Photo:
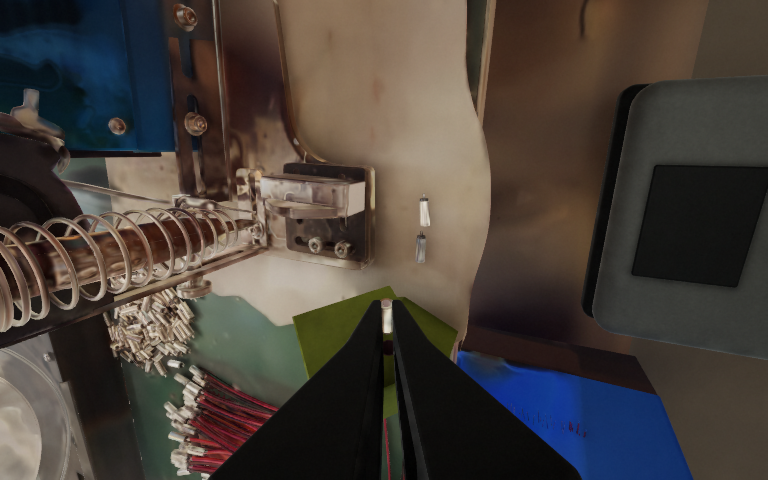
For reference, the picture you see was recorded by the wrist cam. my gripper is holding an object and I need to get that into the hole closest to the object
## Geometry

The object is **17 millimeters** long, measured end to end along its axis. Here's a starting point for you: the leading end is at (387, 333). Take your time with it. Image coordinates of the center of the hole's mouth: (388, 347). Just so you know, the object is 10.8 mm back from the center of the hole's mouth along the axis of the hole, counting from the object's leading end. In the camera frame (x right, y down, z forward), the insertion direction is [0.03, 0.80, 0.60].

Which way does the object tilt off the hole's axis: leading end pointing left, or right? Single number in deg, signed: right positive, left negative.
0

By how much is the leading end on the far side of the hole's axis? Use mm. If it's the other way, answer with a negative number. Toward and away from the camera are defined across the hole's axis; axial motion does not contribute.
-1.8

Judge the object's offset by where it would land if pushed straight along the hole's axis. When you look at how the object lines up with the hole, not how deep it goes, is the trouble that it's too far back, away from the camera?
No

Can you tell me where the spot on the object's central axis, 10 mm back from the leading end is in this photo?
(386, 316)

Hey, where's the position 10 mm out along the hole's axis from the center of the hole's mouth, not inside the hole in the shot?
(387, 331)

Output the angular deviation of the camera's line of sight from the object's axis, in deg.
35

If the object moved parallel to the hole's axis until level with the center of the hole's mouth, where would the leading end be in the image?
(388, 351)
